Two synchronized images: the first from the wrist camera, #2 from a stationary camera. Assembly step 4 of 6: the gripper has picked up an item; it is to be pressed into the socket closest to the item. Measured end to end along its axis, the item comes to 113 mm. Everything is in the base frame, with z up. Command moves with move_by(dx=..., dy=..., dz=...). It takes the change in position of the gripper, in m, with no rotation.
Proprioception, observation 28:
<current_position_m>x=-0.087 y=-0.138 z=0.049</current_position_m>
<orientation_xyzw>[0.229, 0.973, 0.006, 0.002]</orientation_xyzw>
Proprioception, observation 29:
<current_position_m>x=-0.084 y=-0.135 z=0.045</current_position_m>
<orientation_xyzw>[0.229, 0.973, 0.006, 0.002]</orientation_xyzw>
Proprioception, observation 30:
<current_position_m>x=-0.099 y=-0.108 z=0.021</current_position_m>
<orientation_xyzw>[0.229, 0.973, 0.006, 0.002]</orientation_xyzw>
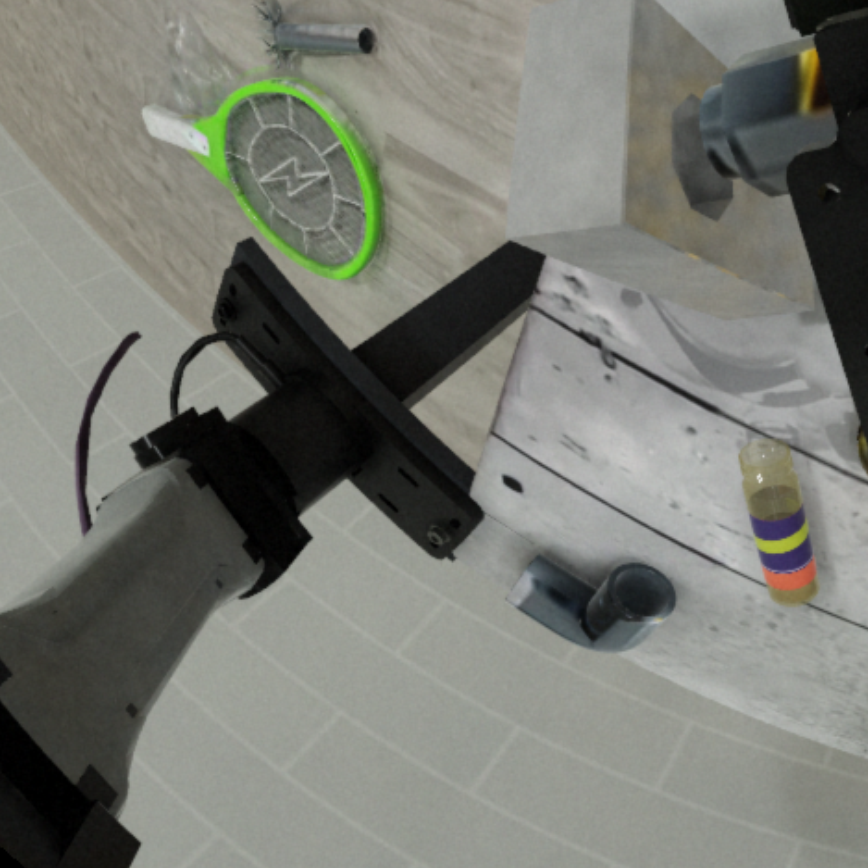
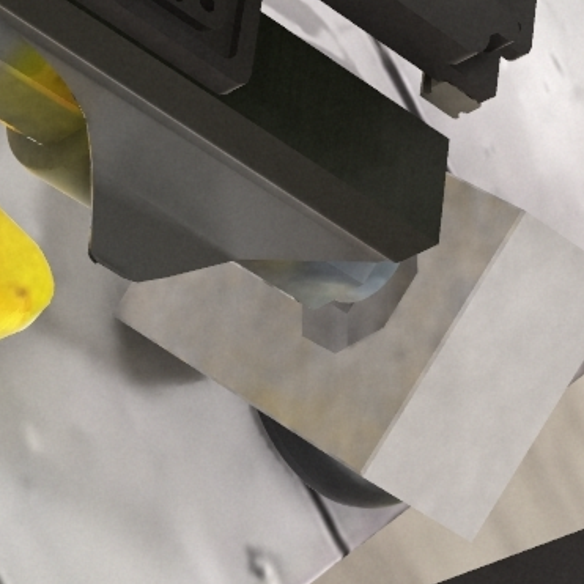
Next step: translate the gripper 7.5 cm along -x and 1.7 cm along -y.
move_by(dx=-0.075, dy=-0.017, dz=0.000)
